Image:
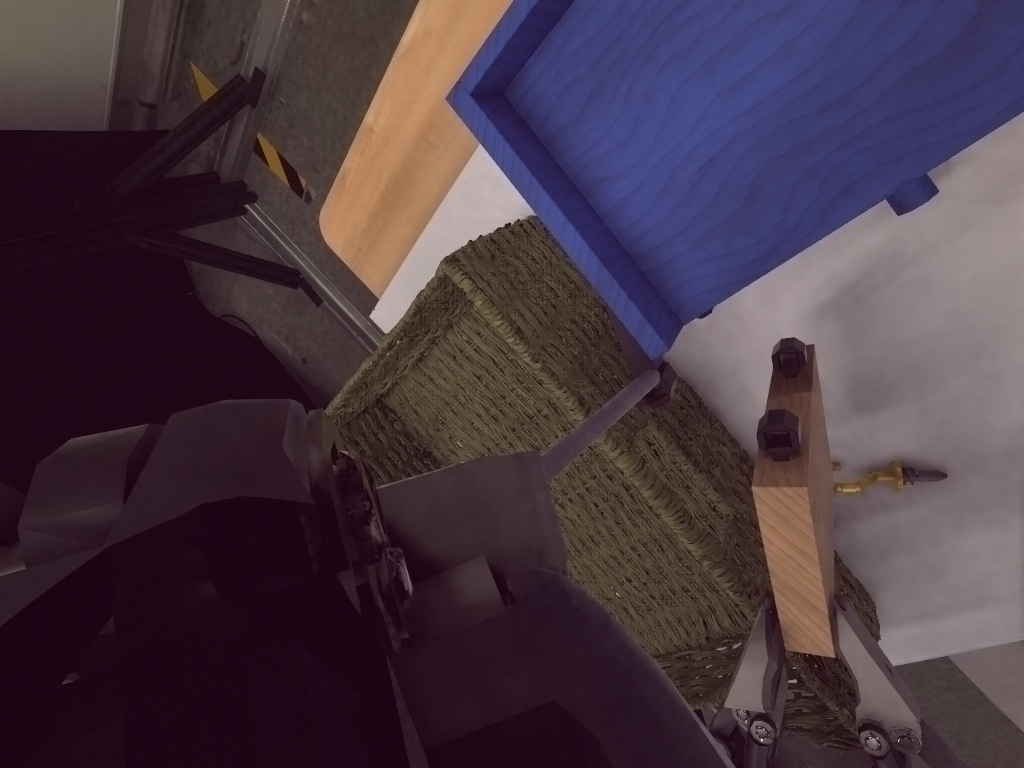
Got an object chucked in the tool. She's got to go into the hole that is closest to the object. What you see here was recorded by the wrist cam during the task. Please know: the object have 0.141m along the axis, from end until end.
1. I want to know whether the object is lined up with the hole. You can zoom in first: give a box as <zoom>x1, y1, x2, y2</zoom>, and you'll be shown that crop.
<zoom>580, 310, 720, 450</zoom>
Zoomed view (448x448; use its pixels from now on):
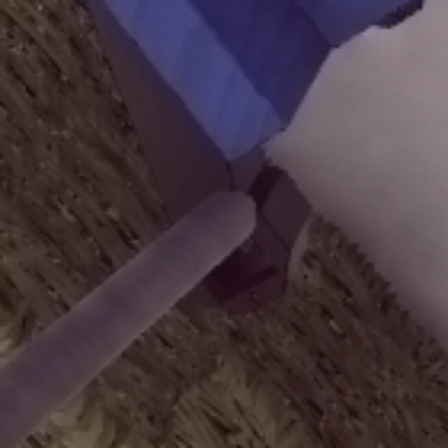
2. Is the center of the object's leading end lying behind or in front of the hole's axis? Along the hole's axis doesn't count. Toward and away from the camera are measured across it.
In front
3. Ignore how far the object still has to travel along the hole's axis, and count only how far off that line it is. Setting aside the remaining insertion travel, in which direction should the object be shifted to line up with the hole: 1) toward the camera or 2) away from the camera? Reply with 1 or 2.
2
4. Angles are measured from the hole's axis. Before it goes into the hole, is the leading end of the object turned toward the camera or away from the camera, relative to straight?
away
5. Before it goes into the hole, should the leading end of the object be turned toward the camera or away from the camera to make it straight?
toward
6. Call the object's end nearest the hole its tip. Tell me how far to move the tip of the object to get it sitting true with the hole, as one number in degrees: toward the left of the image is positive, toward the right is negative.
8°
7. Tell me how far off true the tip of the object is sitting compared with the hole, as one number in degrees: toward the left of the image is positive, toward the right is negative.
-8°
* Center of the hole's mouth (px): [227, 259]
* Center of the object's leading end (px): [241, 205]
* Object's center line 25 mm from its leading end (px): [156, 278]
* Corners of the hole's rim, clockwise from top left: [181, 248], [233, 219], [273, 271], [220, 299]
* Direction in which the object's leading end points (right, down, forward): [0.55, -0.31, 0.78]
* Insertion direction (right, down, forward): [0.45, -0.44, 0.77]
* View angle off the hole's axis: 31°
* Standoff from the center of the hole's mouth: 3.2 mm
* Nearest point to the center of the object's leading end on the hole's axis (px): [220, 272]
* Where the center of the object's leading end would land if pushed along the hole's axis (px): [248, 193]
